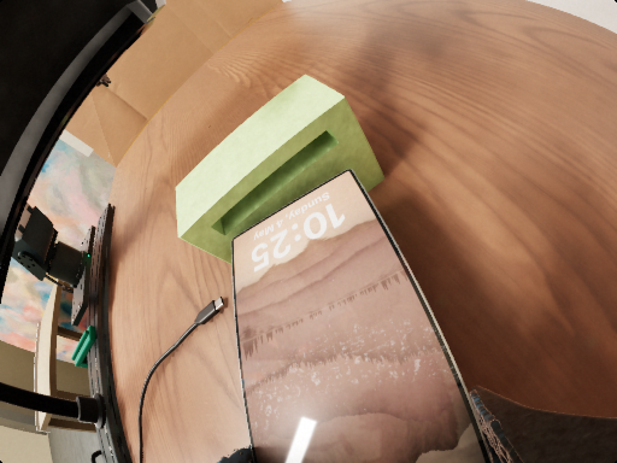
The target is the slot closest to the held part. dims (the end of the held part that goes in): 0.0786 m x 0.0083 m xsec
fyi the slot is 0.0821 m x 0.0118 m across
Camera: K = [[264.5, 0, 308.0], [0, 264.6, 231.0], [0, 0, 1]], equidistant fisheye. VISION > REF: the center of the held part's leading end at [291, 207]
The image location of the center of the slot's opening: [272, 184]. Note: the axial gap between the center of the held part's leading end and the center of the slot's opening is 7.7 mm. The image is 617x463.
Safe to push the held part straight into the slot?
Not yet. Swing the held part's tail end 10.7 degrees to the right and 4.4 degrees away from the viewer, pivoting on its leading end. Roll it 2.2 degrees anticlockwise, as seen from its tail end. Move the held part 2.7 mm to the left and 14.0 mm toward the viewer. Then slide it straight in.

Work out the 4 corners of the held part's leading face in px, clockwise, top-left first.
[232, 236], [350, 166], [356, 177], [241, 243]

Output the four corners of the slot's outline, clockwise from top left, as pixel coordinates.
[210, 227], [329, 127], [339, 142], [225, 235]

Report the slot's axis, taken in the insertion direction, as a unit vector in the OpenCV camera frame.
[-0.39, -0.68, 0.62]

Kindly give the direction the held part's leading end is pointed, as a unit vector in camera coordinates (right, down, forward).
[-0.20, -0.72, 0.67]

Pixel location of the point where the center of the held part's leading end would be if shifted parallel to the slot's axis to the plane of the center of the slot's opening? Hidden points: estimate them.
[286, 198]

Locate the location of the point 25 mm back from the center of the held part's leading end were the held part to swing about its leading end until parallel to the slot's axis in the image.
[309, 240]

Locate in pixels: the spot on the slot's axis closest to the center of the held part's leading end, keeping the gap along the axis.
[277, 192]
